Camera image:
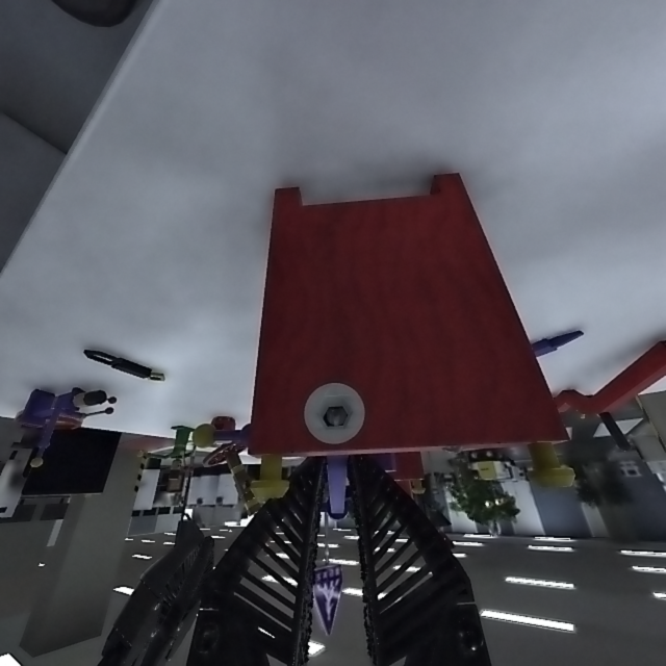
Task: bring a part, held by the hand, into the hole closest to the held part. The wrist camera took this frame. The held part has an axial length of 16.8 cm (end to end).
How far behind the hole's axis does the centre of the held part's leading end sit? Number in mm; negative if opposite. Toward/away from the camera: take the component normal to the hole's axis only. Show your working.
Leading end at (336,403), hole at (336,419)
Gap along the axis ≈ 1.4 mm
Pushed straight in, it lands at (336,402)
Its miss has a component of 16.6 px away from the viewer
Scale that way ≈ 3.63 px/mm
Offset = 16.6 / 3.63 = 4.6 mm
Answer: 4.6
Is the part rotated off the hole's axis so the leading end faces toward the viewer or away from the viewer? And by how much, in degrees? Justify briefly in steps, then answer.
Leading end at (336,403)
50 mm back along its center line: (337,460)
If it were straight, that would be at (343,436)
The difference has a component of 22.4 px toward the viewer
At about 2.51 px/mm, that's 22.4 / 2.51 = 8.9 mm
Its tail end leans asin(8.9 / 50) = 10° that way, so its leading end points away from the viewer
Answer: Away, 10°
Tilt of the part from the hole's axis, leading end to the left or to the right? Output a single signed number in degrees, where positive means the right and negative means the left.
6
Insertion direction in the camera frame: [-0.07, -0.50, -0.87]
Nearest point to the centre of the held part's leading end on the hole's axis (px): (336,420)
